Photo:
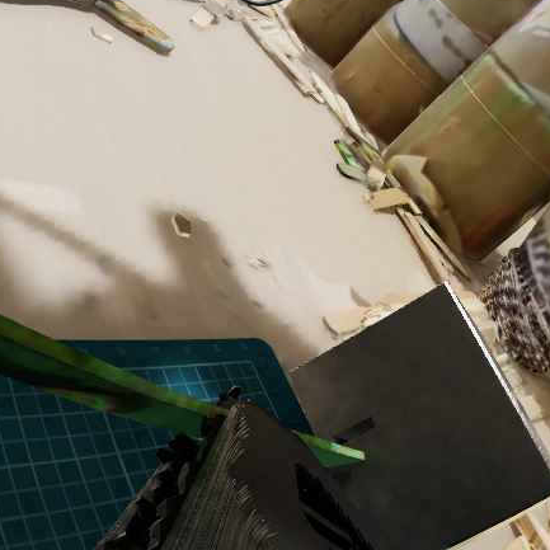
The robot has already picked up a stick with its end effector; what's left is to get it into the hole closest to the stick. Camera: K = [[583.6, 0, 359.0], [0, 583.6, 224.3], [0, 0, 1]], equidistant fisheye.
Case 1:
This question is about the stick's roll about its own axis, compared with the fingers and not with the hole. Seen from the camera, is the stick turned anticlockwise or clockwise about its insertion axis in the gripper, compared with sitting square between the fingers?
Clockwise
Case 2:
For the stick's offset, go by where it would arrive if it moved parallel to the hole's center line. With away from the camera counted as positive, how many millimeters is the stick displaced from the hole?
-1 mm
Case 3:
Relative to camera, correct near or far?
Far
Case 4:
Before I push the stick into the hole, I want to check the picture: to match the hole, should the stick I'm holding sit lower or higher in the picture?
higher
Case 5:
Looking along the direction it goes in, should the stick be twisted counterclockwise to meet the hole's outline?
Yes.
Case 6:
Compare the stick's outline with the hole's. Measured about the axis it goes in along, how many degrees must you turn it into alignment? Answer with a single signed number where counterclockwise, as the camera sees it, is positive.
+15 degrees
